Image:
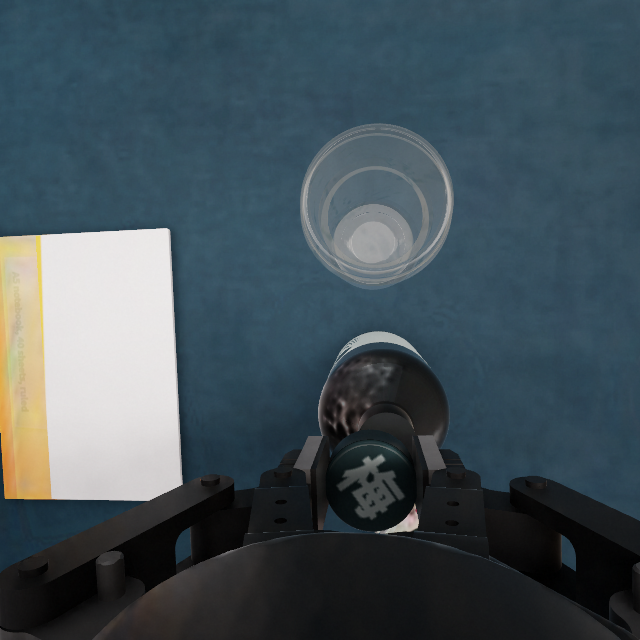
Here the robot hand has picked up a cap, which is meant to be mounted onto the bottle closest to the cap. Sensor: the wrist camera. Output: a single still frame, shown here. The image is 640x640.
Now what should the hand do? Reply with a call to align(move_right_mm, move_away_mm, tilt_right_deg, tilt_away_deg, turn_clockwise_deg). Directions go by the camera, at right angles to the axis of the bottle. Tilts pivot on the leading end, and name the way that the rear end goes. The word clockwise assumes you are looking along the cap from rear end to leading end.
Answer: align(6.5, -1.2, 1, 1, 0)
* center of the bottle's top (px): (386, 441)
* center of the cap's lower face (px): (371, 471)
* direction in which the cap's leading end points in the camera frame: [0.10, -0.03, 0.99]
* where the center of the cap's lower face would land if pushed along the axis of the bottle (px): (370, 445)
